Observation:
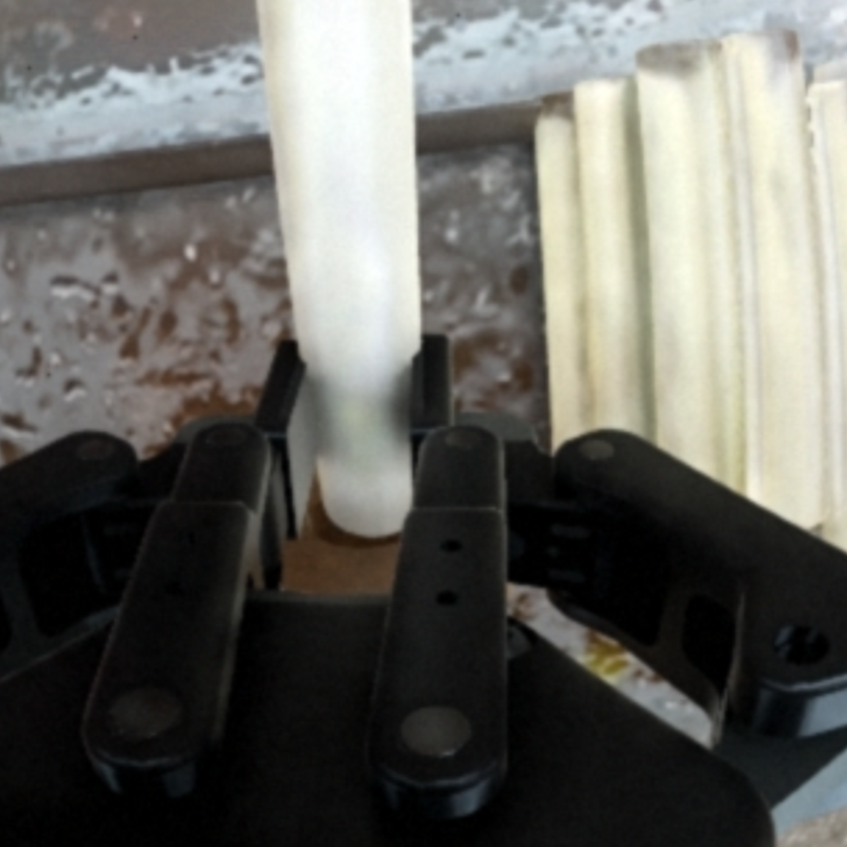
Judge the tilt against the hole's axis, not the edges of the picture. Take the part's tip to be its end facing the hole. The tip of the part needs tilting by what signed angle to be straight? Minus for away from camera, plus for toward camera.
+22°
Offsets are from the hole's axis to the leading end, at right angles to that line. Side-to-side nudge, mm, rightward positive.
-1.9 mm
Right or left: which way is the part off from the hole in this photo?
It's off to the right.
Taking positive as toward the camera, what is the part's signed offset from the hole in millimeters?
+5.4 mm
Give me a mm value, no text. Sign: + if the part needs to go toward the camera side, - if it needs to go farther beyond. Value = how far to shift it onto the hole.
-5.4
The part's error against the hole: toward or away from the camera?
Toward
